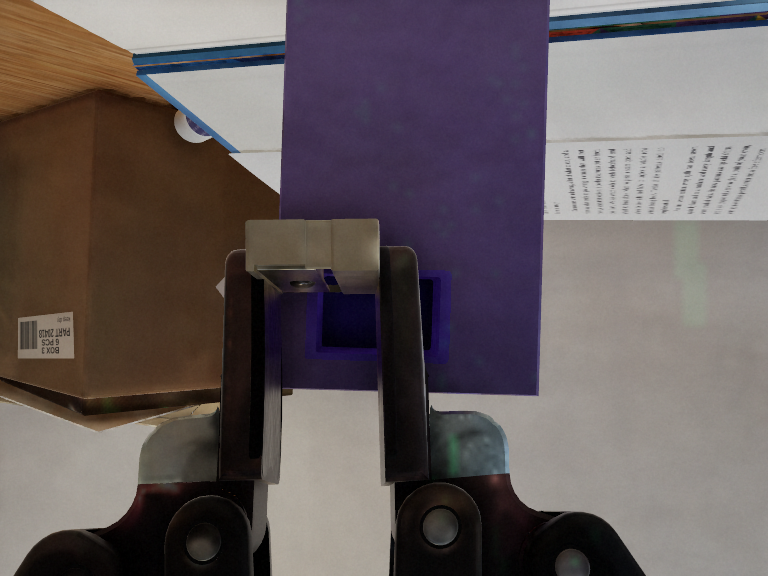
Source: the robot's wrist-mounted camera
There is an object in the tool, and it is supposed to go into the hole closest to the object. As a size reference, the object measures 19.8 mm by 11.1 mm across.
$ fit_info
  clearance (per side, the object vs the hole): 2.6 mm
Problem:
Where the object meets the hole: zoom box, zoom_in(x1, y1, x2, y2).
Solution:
zoom_in(30, 50, 430, 450)
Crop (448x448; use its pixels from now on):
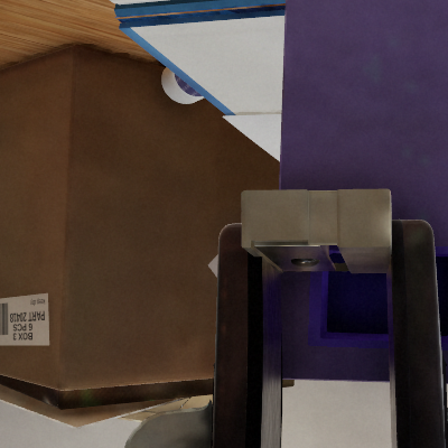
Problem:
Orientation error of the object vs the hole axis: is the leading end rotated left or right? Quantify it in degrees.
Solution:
right, 1°
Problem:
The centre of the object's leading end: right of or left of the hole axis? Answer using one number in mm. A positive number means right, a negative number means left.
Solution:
-10
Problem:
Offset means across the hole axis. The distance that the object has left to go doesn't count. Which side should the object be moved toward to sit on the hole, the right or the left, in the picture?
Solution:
right
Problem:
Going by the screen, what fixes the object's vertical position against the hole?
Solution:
Bring it lower
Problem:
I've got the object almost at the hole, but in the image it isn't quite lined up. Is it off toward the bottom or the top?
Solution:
top
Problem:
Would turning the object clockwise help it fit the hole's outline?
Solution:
Yes.
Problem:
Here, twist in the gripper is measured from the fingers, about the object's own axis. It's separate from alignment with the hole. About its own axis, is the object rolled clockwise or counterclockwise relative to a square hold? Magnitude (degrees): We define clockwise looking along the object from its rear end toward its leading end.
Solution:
clockwise, 1°
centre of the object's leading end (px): (333, 241)
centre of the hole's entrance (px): (390, 296)
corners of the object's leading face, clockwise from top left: (275, 209), (391, 208), (392, 273), (275, 274)
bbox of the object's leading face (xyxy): [275, 208, 392, 274]
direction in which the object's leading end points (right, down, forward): [0.00, 0.01, 1.00]
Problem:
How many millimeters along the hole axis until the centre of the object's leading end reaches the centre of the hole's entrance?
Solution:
Can't tell exactly when looking along the axis: about 1 to 16 mm. A side view would help.
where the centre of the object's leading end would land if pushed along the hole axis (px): (336, 243)
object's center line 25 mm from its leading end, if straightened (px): (322, 232)
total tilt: 1°
